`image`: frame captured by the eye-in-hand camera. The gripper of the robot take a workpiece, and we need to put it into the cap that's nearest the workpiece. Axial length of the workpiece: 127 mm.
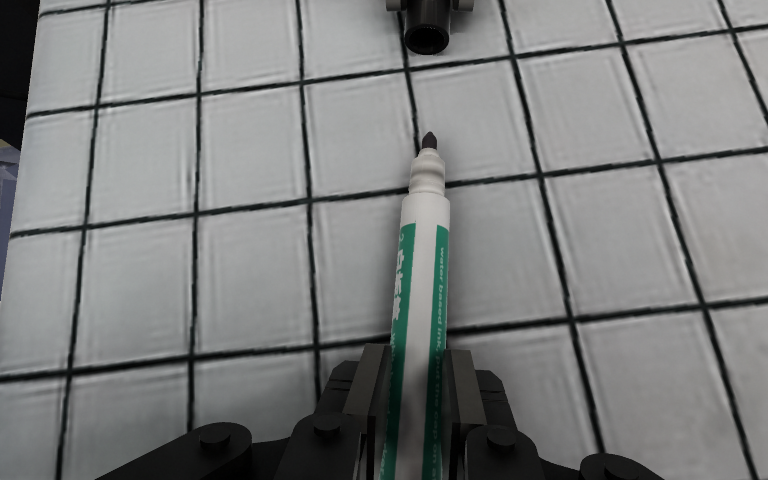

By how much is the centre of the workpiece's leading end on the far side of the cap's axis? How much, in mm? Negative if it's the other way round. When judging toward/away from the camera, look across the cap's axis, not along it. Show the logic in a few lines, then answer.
Leading end at (430, 132), cap at (426, 40)
Gap along the axis ≈ 34.2 mm
Pushed straight in, it lands at (434, 47)
Its miss has a component of 6.3 px away from the camera
Scale that way ≈ 2.0 px/mm
Offset = 6.3 / 2.0 = 3.2 mm
Answer: 3.2

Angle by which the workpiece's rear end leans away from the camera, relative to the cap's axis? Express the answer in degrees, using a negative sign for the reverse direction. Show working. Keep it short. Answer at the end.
Leading end at (430, 132)
50 mm back along its center line: (421, 276)
If it were straight, that would be at (422, 279)
The difference has a component of 2.3 px toward the camera
At about 0.83 px/mm, that's 2.3 / 0.83 = 2.8 mm
Its rear end leans asin(2.8 / 50) = 3° that way, so its leading end points away from the camera
Answer: -3

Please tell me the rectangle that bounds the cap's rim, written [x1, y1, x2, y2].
[409, 27, 444, 52]

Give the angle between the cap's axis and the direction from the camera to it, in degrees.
49 degrees

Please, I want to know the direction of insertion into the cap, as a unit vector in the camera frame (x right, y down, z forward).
[0.07, -0.95, 0.31]

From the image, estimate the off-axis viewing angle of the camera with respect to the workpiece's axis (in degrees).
56 degrees

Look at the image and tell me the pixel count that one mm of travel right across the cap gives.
2.9

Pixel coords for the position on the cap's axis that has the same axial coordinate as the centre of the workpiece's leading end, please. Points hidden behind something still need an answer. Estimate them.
(421, 126)
